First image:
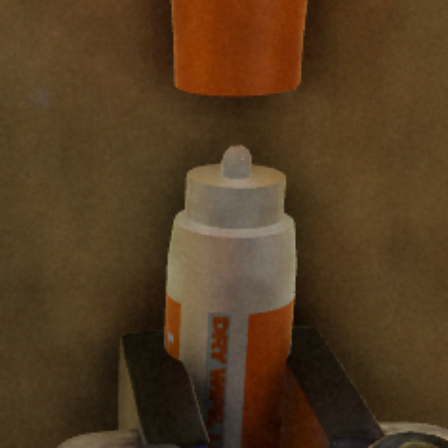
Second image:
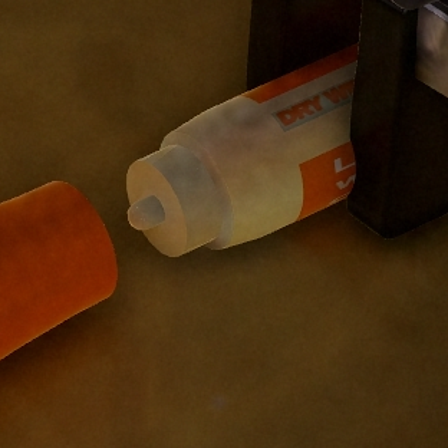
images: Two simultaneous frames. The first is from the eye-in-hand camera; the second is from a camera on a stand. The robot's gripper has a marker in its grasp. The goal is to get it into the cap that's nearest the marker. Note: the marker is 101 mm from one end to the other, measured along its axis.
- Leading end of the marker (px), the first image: (237, 145)
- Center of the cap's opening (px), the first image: (236, 83)
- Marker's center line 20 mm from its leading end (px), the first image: (229, 291)
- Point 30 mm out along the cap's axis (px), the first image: (231, 307)
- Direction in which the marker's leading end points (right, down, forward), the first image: [-0.01, -0.92, -0.40]
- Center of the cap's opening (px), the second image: (78, 240)
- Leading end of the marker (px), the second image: (130, 220)
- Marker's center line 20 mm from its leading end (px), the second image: (261, 161)
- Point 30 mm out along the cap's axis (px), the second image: (272, 147)
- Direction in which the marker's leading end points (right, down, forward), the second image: [-0.81, 0.39, -0.44]
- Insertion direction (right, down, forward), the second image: [-0.79, 0.41, -0.46]
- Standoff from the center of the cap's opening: 8 mm
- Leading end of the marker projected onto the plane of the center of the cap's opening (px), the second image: (75, 247)
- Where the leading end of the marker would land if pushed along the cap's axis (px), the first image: (239, 80)
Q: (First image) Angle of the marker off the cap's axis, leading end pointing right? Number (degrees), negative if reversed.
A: 2
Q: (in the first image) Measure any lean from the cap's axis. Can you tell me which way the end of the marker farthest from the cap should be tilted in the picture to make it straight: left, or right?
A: Right
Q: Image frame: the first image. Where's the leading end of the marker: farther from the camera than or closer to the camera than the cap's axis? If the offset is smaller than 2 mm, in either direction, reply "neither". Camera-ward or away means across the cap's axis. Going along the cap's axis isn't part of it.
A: neither
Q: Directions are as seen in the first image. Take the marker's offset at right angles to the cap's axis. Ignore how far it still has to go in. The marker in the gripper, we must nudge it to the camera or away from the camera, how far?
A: To the camera, 2 mm.
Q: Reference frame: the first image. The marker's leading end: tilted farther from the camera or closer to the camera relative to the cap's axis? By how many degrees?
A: 1° farther
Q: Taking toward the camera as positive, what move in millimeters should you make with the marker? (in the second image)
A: 2 mm
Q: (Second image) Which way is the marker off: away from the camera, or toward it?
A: away
